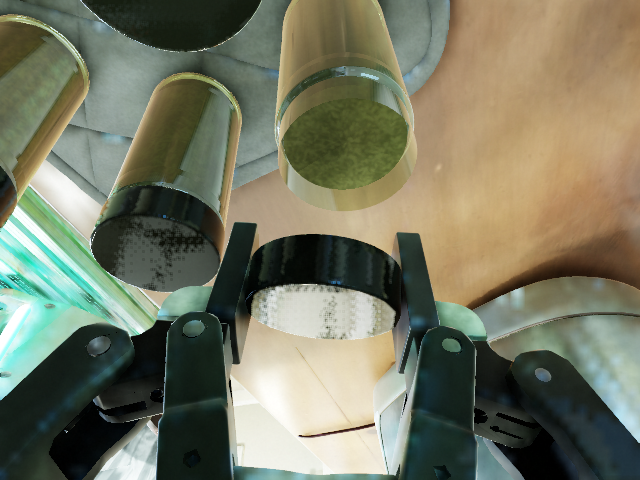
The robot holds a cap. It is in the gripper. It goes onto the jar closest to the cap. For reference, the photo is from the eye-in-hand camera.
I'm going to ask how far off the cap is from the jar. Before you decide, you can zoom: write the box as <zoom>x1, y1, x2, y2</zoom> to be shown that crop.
<zoom>140, 10, 530, 400</zoom>
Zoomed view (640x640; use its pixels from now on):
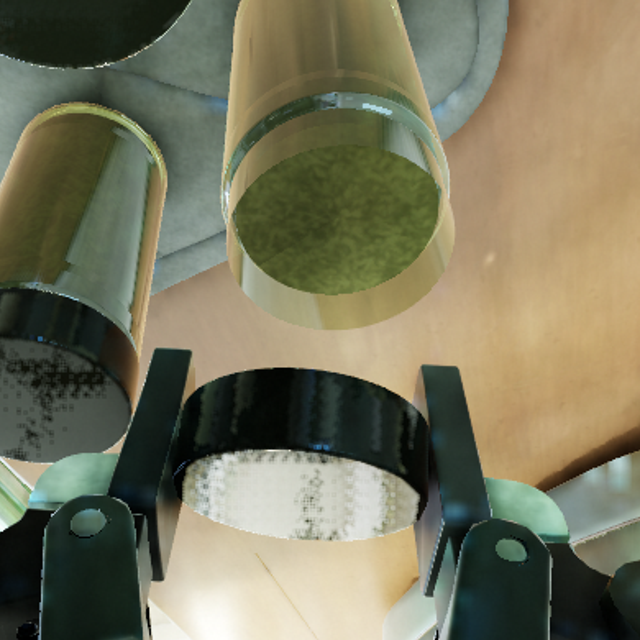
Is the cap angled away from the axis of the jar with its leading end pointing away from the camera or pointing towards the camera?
Towards
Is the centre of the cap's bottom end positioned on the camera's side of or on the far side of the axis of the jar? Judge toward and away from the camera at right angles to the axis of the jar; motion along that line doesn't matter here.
Far side
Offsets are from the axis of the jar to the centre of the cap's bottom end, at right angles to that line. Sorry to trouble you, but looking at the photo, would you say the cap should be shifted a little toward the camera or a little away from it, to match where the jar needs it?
toward
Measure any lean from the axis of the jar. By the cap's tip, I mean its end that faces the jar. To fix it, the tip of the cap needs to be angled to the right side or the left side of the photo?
It needs to be angled to the left side.
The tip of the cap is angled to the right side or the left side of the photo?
It is angled to the right side.
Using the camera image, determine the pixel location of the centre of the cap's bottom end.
(304, 429)
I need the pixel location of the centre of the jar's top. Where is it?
(336, 218)
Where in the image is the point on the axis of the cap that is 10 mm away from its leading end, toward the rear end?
(299, 481)
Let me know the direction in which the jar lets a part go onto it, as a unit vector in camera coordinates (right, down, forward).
[-0.03, -0.74, 0.67]
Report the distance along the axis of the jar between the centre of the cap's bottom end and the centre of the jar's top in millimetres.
30 mm
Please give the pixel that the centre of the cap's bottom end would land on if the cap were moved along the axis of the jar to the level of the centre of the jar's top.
(299, 315)
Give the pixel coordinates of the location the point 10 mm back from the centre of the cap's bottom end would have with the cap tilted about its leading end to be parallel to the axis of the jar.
(307, 476)
